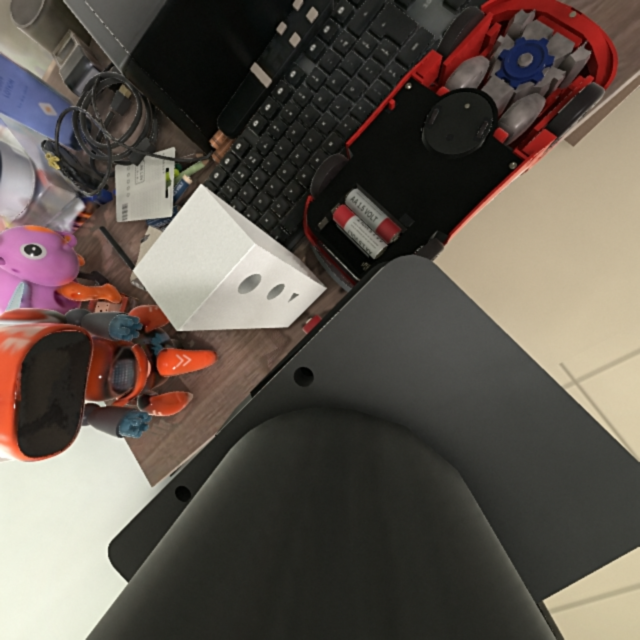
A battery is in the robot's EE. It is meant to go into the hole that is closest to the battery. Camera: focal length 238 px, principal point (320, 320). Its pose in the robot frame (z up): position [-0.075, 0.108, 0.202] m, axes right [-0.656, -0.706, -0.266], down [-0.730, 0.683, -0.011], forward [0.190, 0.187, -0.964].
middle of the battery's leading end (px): (308, 320)
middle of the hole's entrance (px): (275, 291)
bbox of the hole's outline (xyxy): [266, 283, 284, 299]
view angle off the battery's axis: 84 degrees
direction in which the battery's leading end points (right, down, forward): [-0.69, -0.72, 0.07]
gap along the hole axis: 31.8 mm
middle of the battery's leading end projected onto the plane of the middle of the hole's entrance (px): (278, 286)

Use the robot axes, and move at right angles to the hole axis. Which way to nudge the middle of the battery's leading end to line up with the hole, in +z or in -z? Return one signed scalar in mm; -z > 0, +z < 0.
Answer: 2.7

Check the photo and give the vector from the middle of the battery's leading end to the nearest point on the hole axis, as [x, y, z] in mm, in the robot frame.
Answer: [0.0, 4.5, -2.7]

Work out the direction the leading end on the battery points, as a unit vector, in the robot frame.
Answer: [0.99, 0.01, 0.12]

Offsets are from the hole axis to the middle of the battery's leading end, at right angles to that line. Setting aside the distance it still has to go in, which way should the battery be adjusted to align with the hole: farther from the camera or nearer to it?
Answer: Farther

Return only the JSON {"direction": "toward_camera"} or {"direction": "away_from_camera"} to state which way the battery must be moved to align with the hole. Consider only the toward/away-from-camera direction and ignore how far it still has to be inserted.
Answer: {"direction": "away_from_camera"}

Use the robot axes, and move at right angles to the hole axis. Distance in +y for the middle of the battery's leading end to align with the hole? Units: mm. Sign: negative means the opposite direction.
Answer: 4.5

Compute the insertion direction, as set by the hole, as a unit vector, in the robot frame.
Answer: [1.00, 0.00, 0.00]

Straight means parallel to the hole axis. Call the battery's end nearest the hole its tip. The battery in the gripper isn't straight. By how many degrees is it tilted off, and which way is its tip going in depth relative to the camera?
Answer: 7°, tip toward the camera

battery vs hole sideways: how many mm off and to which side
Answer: 3.8 mm, right

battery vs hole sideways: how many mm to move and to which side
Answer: 3.8 mm, left
